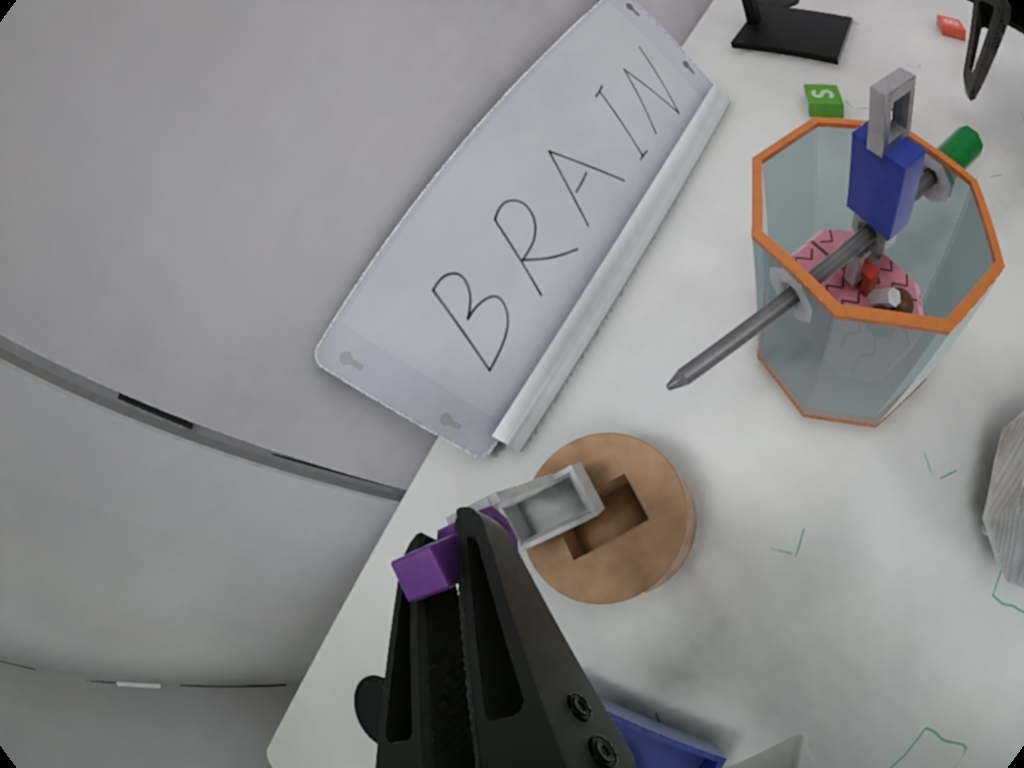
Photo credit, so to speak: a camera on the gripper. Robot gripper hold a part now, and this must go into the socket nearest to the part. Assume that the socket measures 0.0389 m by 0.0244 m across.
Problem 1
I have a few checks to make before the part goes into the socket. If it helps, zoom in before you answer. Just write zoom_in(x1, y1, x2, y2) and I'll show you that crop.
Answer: zoom_in(370, 370, 750, 750)
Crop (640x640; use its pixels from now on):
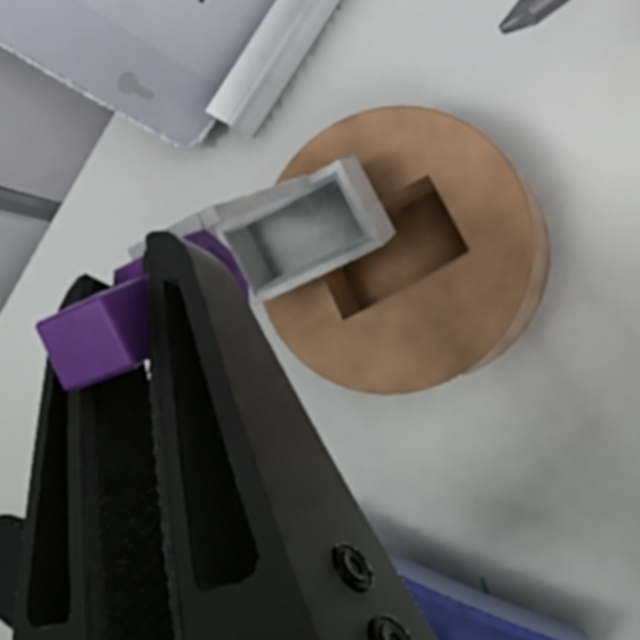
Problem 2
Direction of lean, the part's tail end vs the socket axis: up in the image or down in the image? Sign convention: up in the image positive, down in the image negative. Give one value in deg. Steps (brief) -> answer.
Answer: Leading end at [313, 225]
50 mm back along its center line: [240, 265]
If it were straight, that would be at [213, 196]
The difference has a component of 58.1 px down in the image
At about 4.87 px/mm, that's 58.1 / 4.87 = 11.9 mm
Its tail end leans asin(11.9 / 50) = 14° that way, so its leading end points up in the image
=> -14
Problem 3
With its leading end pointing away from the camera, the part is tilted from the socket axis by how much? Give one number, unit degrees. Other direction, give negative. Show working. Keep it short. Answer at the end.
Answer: Leading end at [313, 225]
50 mm back along its center line: [240, 265]
If it were straight, that would be at [213, 196]
The difference has a component of 40.2 px toward the camera
At about 4.2 px/mm, that's 40.2 / 4.2 = 9.6 mm
Its tail end leans asin(9.6 / 50) = 11° that way, so its leading end points away from the camera
=> 11
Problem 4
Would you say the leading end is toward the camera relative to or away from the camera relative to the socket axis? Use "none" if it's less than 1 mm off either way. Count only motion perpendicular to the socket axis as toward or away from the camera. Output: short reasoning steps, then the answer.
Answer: Leading end at [313, 225], socket at [385, 247]
Gap along the axis ≈ 9.6 mm
Pushed straight in, it lands at [327, 229]
Its miss has a component of 60.9 px away from the camera
Scale that way ≈ 3.41 px/mm
Offset = 60.9 / 3.41 = 17.9 mm
=> away
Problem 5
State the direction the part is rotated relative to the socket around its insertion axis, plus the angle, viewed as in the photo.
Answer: clockwise, 3°
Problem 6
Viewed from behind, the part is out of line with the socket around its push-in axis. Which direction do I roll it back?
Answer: Counterclockwise
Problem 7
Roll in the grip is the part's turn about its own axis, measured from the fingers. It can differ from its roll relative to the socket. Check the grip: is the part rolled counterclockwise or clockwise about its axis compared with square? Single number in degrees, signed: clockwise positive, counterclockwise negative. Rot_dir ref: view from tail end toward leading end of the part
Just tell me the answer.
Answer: 5
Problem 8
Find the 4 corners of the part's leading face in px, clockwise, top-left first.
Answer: [235, 217], [354, 154], [396, 232], [273, 291]
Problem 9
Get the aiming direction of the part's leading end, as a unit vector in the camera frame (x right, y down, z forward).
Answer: [0.39, 0.10, 0.92]
